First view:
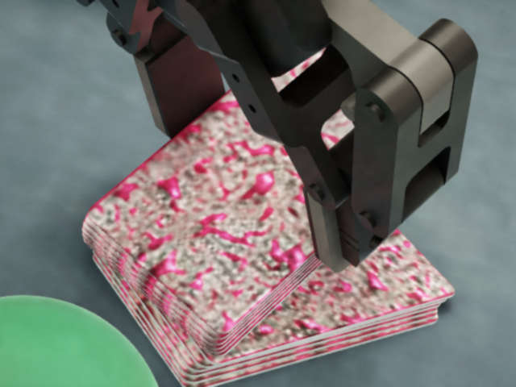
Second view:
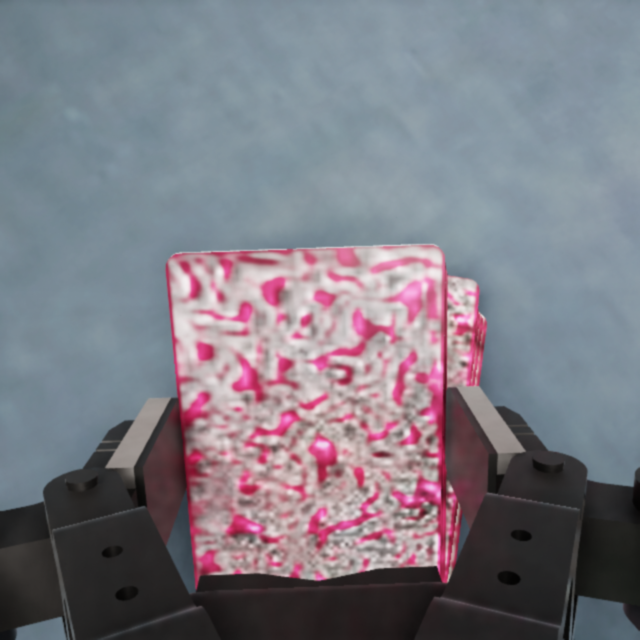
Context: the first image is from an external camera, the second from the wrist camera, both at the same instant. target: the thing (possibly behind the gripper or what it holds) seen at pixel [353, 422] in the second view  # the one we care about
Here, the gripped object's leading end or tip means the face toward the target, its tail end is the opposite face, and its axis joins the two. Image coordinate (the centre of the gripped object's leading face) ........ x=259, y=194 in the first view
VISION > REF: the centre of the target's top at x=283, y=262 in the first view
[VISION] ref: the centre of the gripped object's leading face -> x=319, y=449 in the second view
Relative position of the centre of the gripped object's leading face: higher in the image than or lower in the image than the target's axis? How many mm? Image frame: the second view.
Lower, 8.0 mm
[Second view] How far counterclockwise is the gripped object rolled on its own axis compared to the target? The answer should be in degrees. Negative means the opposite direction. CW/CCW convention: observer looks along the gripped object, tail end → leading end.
13
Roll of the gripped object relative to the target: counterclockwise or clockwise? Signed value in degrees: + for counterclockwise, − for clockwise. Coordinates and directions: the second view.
13
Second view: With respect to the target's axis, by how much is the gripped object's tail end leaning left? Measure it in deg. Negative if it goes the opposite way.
-1
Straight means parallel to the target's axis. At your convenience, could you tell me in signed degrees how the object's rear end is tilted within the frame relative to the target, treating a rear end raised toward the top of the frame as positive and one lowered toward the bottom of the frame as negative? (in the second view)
-29°
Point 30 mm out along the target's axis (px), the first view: x=307, y=182
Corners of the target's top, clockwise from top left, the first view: x=99, y=228, x=348, y=175, x=461, y=295, x=203, y=368
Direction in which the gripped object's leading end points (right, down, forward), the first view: [0.15, 0.54, 0.83]
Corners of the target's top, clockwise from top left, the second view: x=275, y=246, x=484, y=280, x=442, y=622, x=209, y=579
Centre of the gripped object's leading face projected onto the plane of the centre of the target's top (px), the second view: x=319, y=453
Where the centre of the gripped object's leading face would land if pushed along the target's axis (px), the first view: x=243, y=252
